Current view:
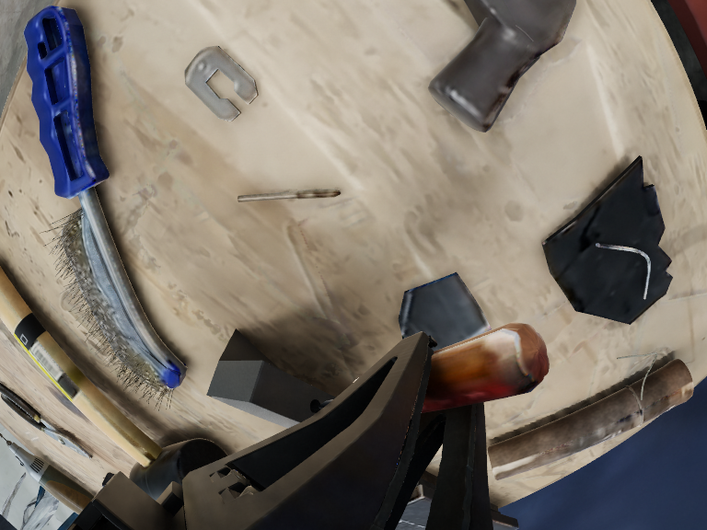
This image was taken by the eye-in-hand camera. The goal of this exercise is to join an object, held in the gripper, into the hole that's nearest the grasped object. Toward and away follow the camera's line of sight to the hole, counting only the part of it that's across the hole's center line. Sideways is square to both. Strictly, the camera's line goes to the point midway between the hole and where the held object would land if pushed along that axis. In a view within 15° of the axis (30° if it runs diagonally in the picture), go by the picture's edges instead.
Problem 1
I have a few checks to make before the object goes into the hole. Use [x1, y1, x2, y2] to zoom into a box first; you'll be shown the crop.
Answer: [270, 360, 370, 460]
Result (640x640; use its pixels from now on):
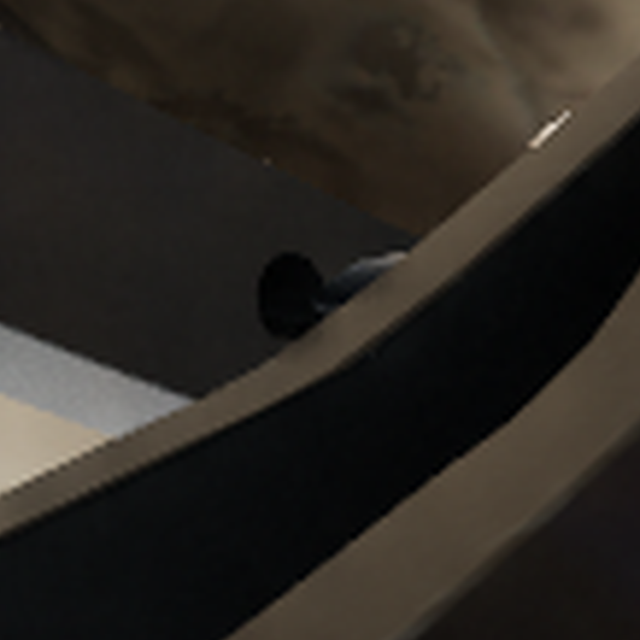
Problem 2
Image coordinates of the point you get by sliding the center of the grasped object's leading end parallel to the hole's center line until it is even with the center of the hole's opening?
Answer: (291, 296)
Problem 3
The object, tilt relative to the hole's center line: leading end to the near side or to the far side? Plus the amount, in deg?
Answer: Hard to tell from this view: probably between 15° to the far side and 46° to the far side. I'd look again from closer, or from another side.
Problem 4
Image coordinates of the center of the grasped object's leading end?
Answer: (319, 299)
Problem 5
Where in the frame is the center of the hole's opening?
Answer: (291, 297)
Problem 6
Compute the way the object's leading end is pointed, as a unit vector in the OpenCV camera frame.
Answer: [-0.50, 0.41, 0.76]
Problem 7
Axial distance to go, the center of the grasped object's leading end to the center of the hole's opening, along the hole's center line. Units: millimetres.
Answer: 3.0 mm
